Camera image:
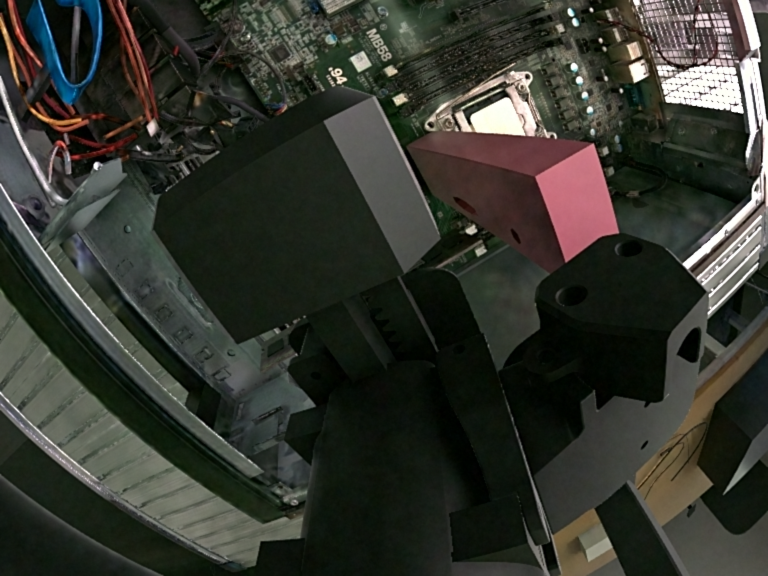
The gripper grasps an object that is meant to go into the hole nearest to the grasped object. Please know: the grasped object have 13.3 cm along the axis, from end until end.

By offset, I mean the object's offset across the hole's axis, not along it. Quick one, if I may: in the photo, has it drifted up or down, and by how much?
Down, 15.2 mm
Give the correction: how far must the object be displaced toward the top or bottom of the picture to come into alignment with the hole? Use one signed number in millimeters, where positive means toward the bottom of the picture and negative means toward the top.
-15.2 mm
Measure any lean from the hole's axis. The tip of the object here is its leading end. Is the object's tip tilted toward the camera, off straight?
No.
